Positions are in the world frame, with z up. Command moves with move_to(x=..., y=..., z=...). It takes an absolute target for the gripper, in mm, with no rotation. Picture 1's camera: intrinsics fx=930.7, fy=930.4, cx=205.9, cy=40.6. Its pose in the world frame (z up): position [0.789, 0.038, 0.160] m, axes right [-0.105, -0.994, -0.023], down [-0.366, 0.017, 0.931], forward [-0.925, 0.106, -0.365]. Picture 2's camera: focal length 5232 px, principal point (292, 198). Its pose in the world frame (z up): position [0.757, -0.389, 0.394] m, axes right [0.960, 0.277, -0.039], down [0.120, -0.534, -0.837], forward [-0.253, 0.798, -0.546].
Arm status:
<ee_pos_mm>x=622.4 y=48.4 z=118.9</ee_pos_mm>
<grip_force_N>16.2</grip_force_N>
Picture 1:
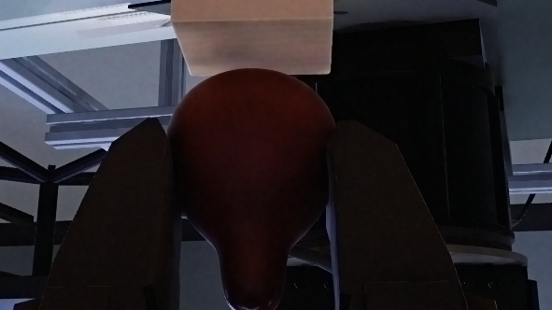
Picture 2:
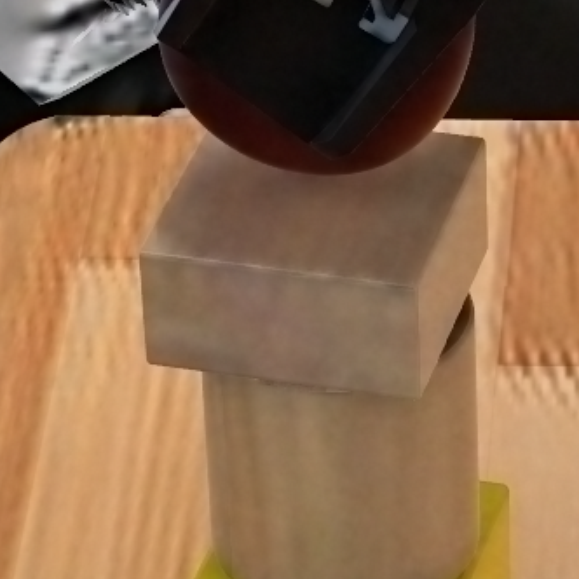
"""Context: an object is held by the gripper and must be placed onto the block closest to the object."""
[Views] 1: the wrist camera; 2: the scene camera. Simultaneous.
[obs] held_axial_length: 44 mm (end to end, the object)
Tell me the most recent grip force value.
16.2 N
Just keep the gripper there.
move_to(x=622.4, y=48.4, z=118.9)
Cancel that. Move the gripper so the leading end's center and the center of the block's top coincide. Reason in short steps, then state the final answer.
Now at x=622.4 y=48.4 z=118.9
Move by x=3.3 y=-0.9 z=-9.6
x: 622.4 + 3.3 = 625.7
y: 48.4 - 0.9 = 47.5
z: 118.9 - 9.6 = 109.3
=> move_to(x=625.7, y=47.5, z=109.3)
